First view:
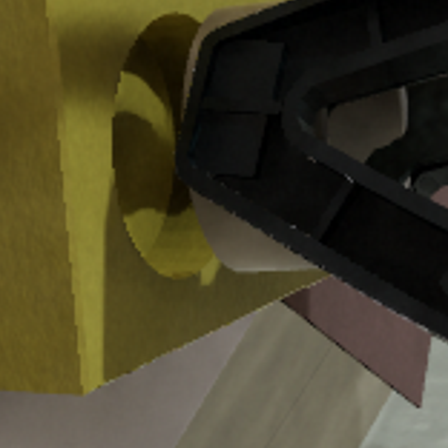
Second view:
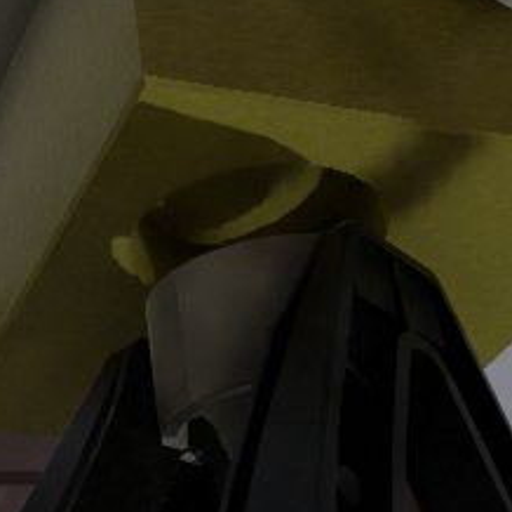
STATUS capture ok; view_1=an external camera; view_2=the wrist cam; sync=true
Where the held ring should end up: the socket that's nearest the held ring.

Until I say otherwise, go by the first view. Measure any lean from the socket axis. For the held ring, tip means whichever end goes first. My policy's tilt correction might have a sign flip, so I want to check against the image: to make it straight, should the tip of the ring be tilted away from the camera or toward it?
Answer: The tip should be tilted away from the camera.
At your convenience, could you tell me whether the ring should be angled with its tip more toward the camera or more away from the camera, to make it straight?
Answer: Away
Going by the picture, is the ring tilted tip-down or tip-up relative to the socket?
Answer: tip-down
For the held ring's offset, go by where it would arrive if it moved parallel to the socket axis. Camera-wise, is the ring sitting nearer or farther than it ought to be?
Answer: nearer
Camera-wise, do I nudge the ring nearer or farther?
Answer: farther
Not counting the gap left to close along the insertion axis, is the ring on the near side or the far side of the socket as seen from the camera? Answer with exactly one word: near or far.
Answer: near
